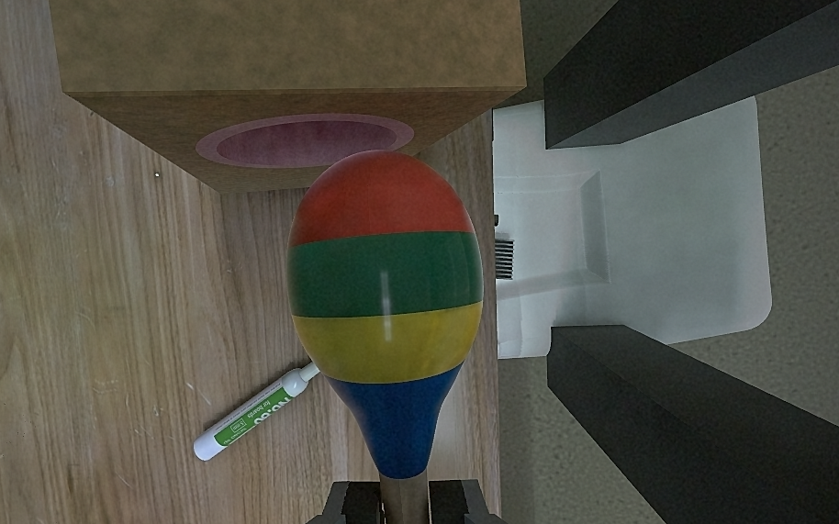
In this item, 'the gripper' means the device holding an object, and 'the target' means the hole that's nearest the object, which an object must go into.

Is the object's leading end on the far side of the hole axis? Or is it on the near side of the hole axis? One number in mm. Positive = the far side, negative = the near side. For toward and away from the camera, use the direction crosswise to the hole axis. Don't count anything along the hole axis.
-18.7
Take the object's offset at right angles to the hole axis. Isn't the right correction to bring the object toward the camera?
No
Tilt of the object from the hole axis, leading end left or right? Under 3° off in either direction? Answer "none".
none
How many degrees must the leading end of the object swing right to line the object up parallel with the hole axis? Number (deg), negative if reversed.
-1
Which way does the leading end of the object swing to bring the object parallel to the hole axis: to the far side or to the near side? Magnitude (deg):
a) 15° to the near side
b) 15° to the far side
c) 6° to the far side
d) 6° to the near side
d
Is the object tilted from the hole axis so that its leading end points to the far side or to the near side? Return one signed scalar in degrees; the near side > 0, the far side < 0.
-6
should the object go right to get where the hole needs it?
no
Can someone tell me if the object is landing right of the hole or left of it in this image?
It's landing right of it.
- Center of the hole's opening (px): (310, 148)
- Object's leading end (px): (371, 154)
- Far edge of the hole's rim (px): (317, 163)
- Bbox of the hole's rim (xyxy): [216, 120, 396, 165]
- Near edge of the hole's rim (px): (298, 122)
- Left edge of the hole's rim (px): (222, 156)
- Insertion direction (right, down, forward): [-0.11, -0.99, -0.05]
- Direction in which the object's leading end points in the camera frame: [-0.10, -0.99, 0.06]
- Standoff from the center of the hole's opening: 7.8 mm
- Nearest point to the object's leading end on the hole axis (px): (313, 170)
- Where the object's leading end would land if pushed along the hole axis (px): (368, 128)
